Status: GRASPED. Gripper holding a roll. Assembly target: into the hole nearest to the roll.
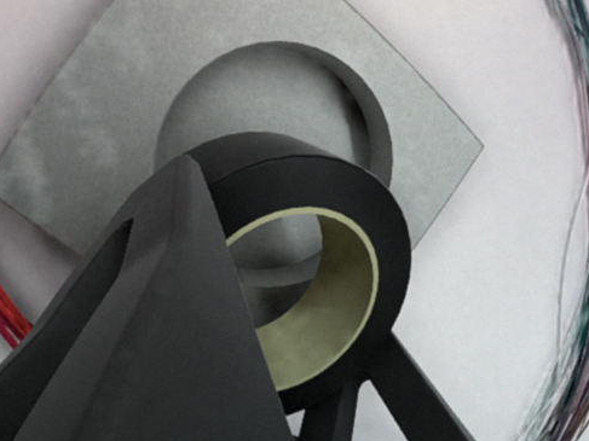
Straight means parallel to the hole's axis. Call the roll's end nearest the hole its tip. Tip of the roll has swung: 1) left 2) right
1

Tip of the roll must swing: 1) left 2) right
2

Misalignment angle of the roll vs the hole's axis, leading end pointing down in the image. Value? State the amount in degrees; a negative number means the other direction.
-7

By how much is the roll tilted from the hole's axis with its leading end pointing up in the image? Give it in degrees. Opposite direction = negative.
7

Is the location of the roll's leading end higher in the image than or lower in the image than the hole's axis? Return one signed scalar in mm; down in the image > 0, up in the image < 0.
18.2

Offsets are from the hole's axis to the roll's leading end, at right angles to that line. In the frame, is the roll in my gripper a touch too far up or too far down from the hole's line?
down
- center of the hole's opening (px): [282, 168]
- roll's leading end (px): [247, 261]
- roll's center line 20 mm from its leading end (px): [287, 307]
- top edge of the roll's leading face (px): [252, 130]
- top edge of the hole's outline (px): [282, 40]
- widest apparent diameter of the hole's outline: 248 px
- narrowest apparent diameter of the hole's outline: 235 px
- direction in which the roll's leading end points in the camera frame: [-0.40, -0.32, 0.86]
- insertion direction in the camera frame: [-0.26, -0.21, 0.94]
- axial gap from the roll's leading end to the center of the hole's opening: 12.5 mm
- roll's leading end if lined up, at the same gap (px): [298, 176]
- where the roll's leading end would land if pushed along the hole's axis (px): [236, 244]
